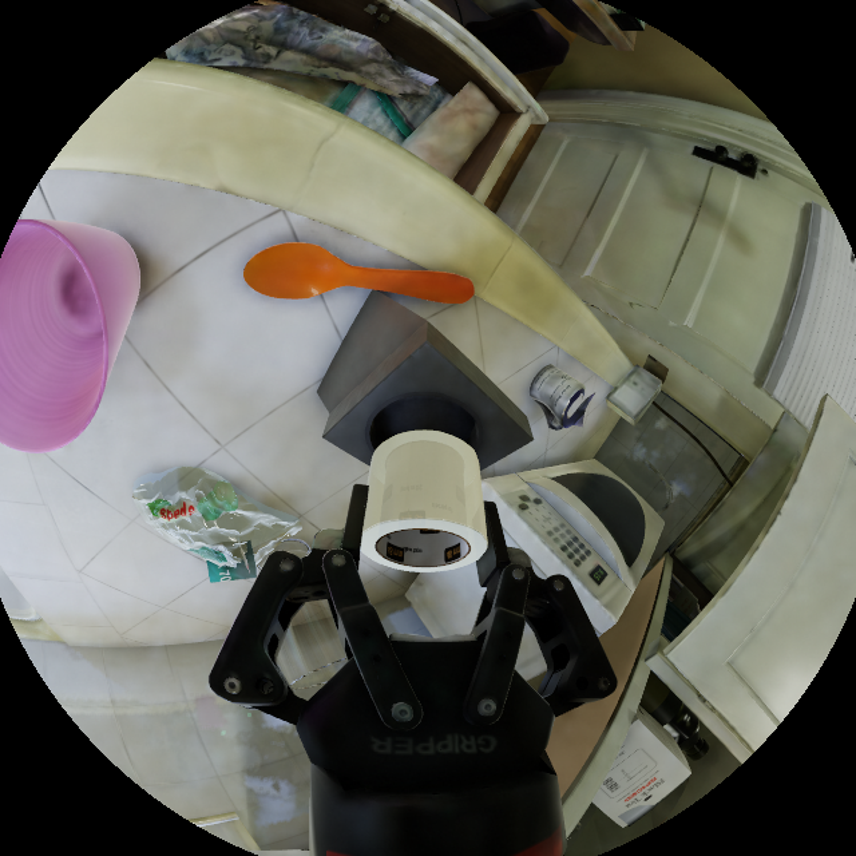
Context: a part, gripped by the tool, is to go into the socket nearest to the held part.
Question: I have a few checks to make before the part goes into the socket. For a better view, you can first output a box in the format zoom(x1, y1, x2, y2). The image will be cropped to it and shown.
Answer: zoom(290, 330, 520, 560)
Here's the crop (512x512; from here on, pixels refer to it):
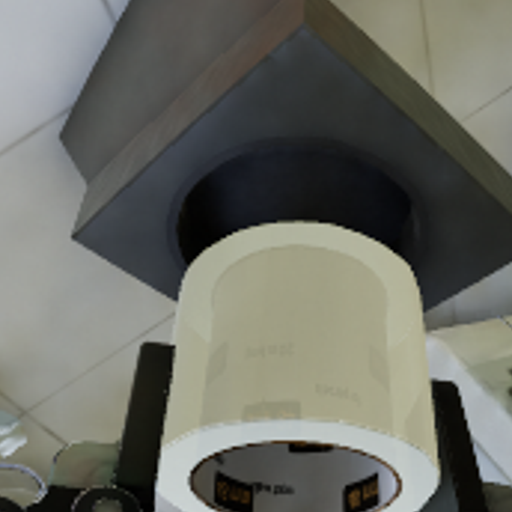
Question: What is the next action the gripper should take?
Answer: Move the part 0.9 mm to the left and 8.8 mm nearer to the camera. Then guide it straight in.
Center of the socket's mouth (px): (297, 241)
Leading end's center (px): (299, 306)
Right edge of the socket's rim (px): (419, 244)
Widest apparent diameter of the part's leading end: 240 px
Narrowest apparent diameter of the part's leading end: 153 px
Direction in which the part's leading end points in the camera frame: [0.01, -0.69, 0.72]
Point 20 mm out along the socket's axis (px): (295, 305)
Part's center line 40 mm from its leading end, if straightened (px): (296, 456)
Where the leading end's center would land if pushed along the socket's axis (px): (300, 265)
